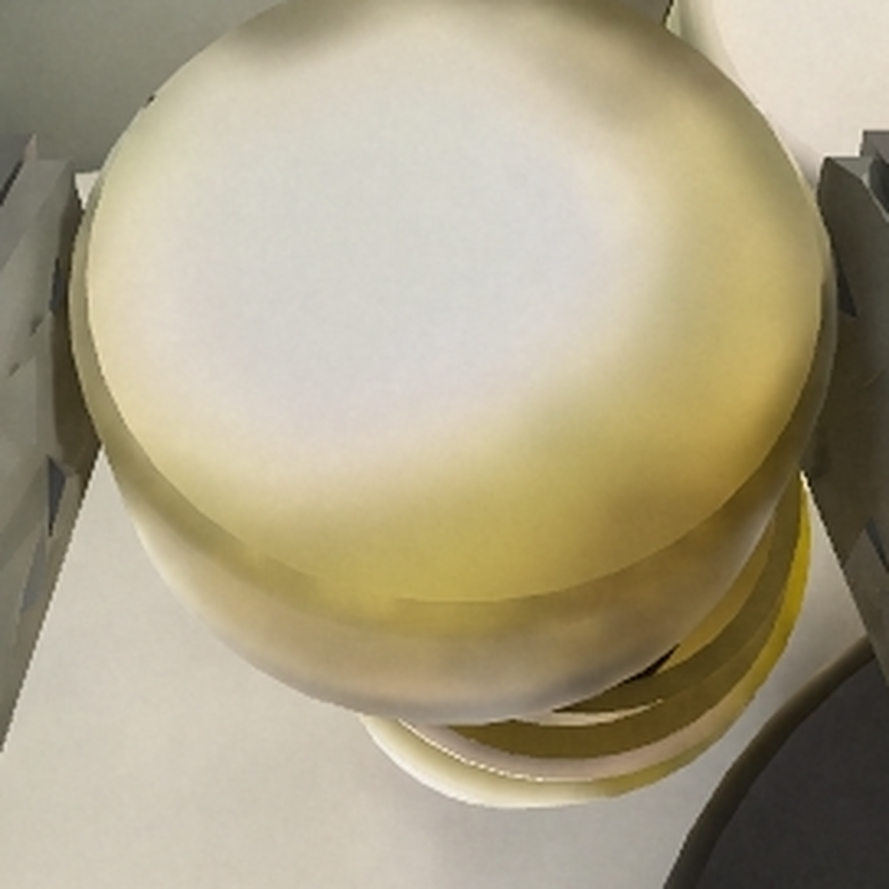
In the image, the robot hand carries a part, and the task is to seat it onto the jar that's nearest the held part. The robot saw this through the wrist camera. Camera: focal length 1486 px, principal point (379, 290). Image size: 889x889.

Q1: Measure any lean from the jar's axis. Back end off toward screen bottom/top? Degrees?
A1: Toward screen top, 9.8°

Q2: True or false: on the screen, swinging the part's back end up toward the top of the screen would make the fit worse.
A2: True

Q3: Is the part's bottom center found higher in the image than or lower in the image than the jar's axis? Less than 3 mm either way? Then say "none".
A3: none

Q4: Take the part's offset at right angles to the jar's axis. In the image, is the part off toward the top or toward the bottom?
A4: Top
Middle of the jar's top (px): (573, 479)
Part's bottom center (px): (444, 399)
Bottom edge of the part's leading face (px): (451, 733)
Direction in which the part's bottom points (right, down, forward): [0.02, 0.49, 0.87]

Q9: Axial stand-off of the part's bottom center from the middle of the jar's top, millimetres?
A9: Hard to tell from nearly end-on: about 10 to 21 mm. A look from the side would help.
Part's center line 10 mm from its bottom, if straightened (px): (447, 336)
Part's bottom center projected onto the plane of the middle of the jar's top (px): (440, 468)
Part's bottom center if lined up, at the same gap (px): (603, 412)
